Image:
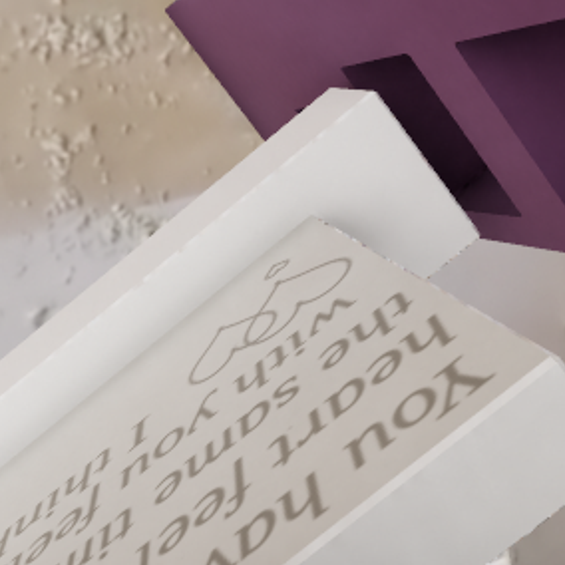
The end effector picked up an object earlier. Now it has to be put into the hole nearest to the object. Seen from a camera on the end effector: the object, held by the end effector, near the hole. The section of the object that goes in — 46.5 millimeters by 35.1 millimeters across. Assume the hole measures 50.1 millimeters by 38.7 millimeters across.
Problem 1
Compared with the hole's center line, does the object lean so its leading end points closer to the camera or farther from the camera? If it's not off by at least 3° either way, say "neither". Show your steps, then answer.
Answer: If it were straight, the object would be seen about 70° from end-on
It's seen about 77° from end-on
Its back end leans 77 - 70 = 7° farther from the camera, so its leading end points closer to the camera
Answer: closer
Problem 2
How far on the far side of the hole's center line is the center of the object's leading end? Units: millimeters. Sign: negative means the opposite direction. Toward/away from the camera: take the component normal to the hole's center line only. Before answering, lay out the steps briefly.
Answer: Leading end at (403, 157), hole at (426, 138)
Gap along the axis ≈ 6.5 mm
Pushed straight in, it lands at (422, 141)
Its miss has a component of 5.1 px farther from the camera
Scale that way ≈ 1.51 px/mm
Offset = 5.1 / 1.51 = 3.4 mm
Answer: 3.4
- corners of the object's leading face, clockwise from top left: (331, 85), (375, 89), (483, 236), (427, 214)
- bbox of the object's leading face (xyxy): [331, 85, 483, 236]
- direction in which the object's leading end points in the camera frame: [0.77, -0.63, -0.07]
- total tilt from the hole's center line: 8°
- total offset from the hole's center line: 3.4 mm
